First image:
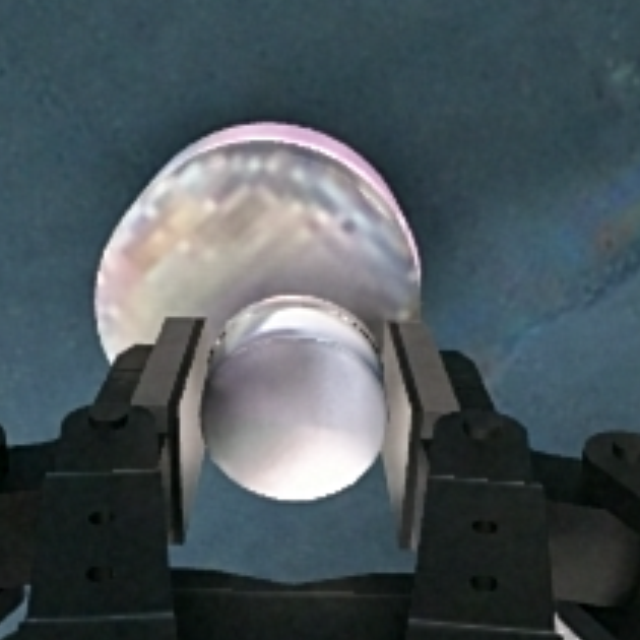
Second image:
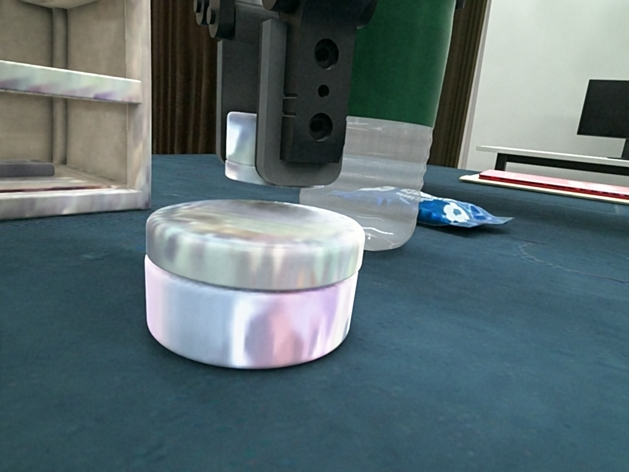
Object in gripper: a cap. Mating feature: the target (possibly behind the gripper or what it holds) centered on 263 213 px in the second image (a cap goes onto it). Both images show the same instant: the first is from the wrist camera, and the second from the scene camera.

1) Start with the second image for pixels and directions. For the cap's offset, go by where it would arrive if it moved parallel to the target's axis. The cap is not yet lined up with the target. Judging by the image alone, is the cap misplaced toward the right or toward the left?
Toward the right

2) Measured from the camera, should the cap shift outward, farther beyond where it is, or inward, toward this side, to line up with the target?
Inward
